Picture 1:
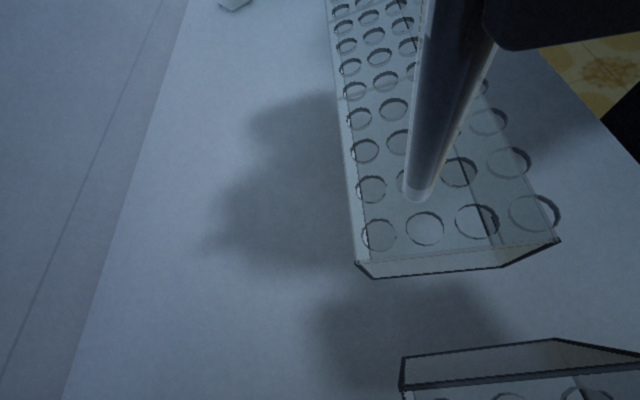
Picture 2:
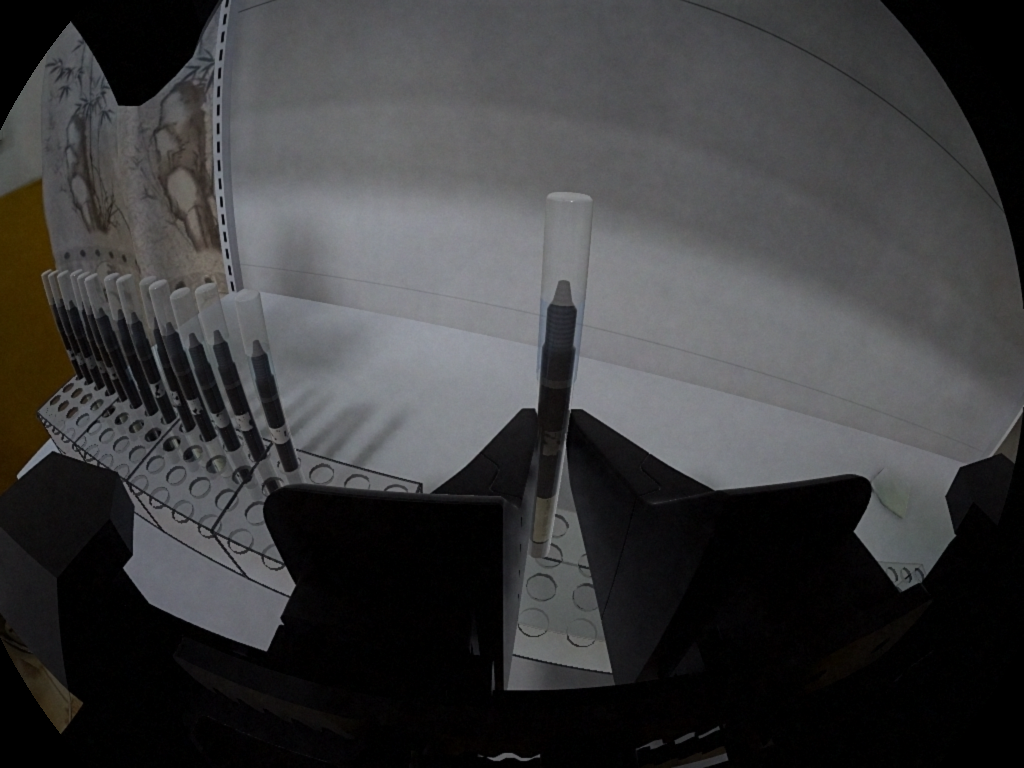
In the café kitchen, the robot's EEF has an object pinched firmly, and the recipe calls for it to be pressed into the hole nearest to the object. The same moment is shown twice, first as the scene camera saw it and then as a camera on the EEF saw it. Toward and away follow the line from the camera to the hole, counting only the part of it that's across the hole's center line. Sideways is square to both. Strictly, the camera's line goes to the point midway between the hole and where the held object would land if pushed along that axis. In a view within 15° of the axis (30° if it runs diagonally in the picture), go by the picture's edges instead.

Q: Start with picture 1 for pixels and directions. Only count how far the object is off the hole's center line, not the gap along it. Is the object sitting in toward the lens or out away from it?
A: in
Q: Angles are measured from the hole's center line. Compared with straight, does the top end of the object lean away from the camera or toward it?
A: toward
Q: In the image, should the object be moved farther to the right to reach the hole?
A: No
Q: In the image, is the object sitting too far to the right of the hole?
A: Yes
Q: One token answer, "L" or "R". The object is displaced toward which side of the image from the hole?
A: R
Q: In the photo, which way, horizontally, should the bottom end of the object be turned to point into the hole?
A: Right
